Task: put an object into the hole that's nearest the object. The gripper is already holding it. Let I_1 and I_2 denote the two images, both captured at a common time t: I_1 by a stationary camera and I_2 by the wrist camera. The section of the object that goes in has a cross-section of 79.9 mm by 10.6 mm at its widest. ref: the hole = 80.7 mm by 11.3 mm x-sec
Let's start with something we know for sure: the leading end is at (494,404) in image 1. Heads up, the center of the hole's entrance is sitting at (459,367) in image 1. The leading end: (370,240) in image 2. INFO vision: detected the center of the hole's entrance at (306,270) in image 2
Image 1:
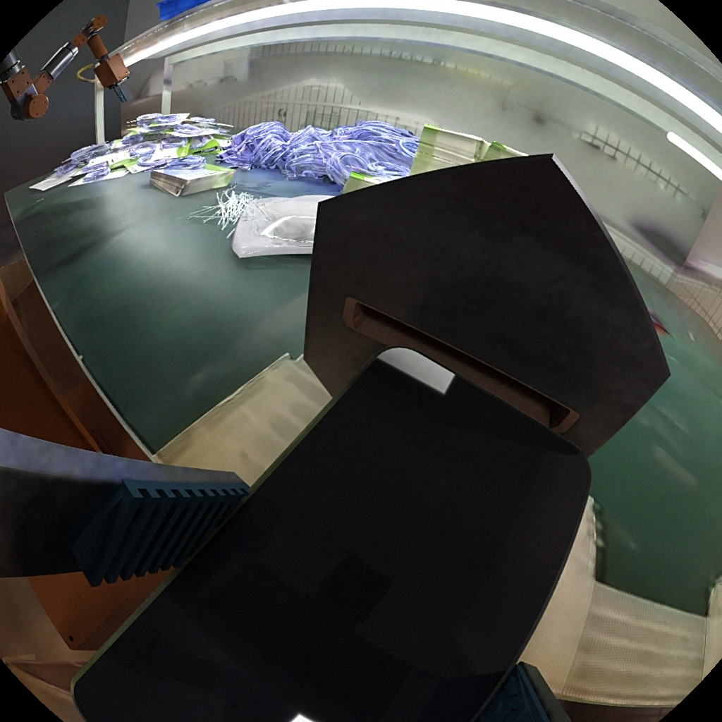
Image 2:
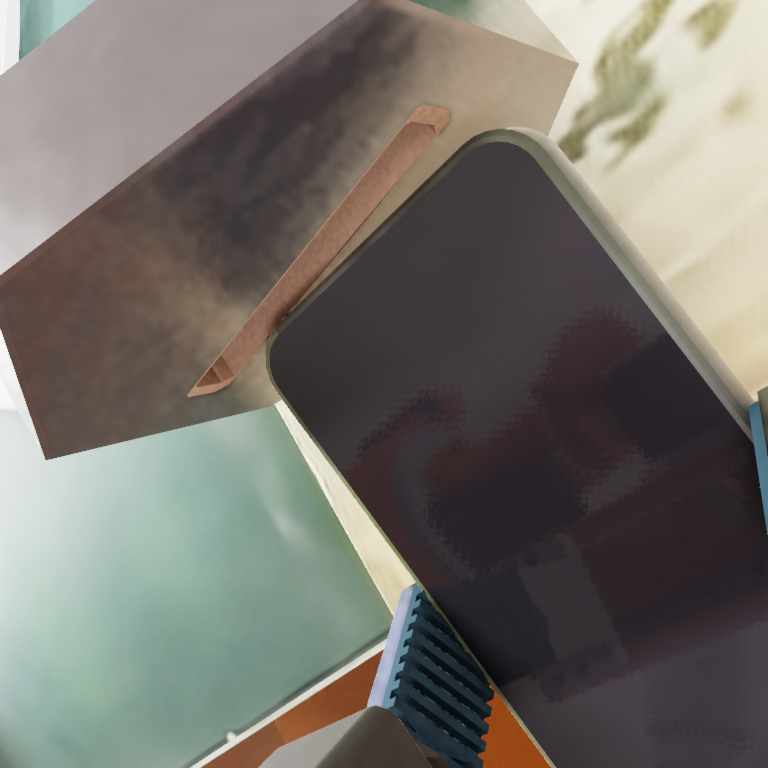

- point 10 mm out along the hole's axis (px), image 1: (451,385)
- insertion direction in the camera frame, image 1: [0.48, -0.55, 0.68]
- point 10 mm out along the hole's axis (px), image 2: (331,307)
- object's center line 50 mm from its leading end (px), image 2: (521,443)
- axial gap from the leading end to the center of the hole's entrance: 5.8 mm
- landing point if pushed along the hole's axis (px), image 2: (354,218)
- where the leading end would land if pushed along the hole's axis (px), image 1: (497,392)
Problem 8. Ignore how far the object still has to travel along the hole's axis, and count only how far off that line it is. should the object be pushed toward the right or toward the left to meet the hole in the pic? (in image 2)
toward the left
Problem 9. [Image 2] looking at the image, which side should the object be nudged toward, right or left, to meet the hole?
left
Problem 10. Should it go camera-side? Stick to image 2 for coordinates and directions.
No.
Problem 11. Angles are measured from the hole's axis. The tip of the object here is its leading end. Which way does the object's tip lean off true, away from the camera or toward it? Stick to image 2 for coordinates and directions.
Toward
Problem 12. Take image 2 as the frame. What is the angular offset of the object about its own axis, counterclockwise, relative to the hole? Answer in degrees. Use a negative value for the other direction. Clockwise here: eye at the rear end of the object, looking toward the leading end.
1
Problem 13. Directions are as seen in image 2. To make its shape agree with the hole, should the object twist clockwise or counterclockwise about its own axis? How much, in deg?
clockwise, 1 deg
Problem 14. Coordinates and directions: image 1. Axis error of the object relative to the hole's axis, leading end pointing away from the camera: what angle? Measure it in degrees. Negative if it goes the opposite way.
-10
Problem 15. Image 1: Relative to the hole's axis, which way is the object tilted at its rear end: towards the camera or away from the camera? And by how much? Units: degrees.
away, 10 deg
